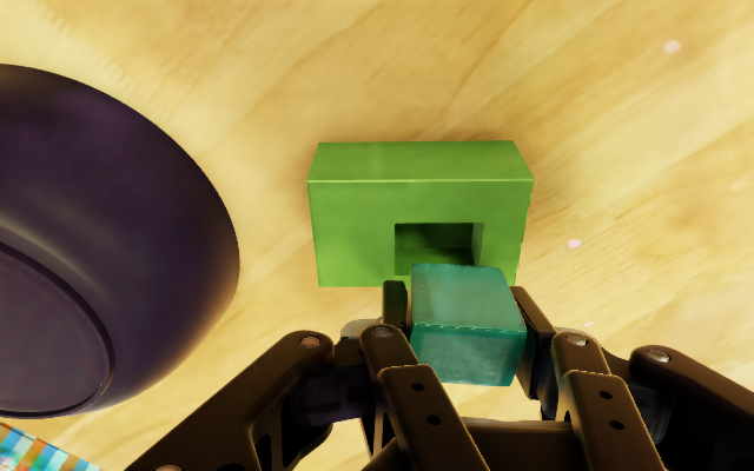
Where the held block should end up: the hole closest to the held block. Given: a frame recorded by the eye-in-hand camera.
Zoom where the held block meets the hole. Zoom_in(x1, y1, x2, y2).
zoom_in(310, 150, 540, 380)
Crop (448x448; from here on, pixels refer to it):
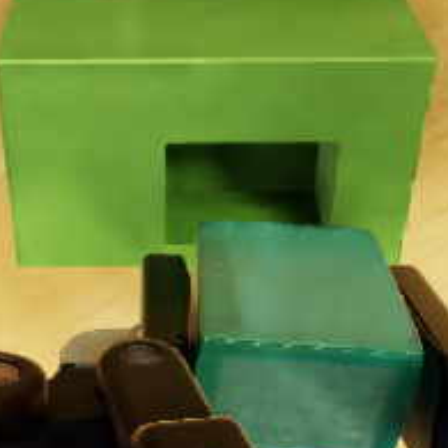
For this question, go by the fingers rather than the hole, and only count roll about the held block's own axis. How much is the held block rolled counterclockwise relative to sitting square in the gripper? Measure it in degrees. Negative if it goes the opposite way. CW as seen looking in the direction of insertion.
-2
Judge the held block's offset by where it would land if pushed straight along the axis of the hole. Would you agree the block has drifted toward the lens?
No
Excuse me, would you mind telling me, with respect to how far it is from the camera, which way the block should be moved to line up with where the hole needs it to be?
Nearer the camera
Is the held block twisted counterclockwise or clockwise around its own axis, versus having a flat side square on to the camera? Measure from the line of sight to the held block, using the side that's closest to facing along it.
Clockwise
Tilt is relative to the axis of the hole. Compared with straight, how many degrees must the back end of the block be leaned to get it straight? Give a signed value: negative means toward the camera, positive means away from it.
+4°
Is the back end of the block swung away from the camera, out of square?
No
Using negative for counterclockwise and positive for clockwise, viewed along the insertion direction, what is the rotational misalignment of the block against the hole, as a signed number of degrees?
+5°
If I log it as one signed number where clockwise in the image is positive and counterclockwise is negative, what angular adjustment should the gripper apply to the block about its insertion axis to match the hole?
-5°
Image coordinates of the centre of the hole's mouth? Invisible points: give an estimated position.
(249, 196)
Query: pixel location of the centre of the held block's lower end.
(276, 276)
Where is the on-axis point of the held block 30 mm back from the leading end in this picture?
(296, 390)
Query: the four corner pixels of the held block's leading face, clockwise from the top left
(195, 214), (377, 227), (352, 334), (182, 321)
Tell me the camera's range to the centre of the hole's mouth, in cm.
18.9 cm
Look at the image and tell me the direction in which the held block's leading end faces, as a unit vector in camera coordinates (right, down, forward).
[0.03, -0.50, 0.87]
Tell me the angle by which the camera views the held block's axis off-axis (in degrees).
37°
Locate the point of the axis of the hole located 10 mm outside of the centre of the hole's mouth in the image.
(253, 225)
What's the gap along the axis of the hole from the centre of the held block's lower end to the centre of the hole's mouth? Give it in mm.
24 mm
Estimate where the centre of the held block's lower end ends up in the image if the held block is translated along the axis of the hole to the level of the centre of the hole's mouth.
(264, 202)
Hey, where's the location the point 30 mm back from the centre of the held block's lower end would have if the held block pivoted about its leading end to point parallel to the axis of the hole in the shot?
(297, 400)
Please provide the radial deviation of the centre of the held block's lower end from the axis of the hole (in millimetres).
4 mm
